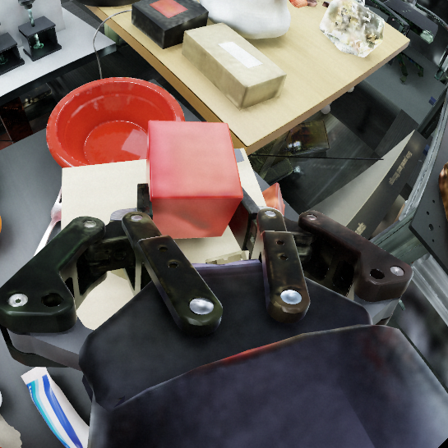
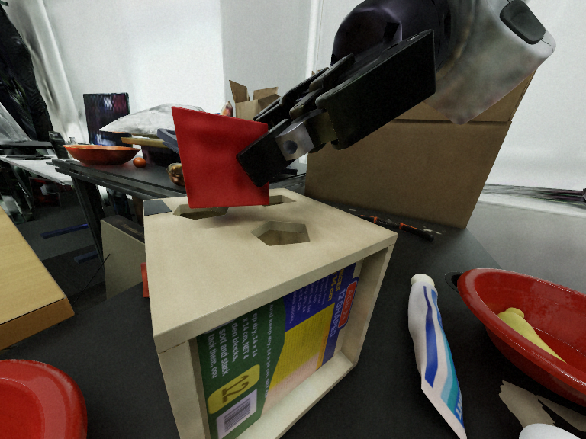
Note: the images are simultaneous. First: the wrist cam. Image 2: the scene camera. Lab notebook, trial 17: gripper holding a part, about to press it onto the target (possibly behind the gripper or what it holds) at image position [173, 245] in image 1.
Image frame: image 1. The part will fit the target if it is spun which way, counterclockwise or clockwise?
counterclockwise
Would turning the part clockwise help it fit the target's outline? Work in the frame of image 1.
No.
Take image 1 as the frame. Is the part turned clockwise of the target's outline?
Yes.
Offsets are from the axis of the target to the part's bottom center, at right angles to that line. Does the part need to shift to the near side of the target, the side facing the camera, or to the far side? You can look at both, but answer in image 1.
near
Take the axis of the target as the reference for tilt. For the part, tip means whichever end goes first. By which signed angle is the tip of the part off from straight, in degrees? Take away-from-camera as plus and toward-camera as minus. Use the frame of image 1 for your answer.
+3°
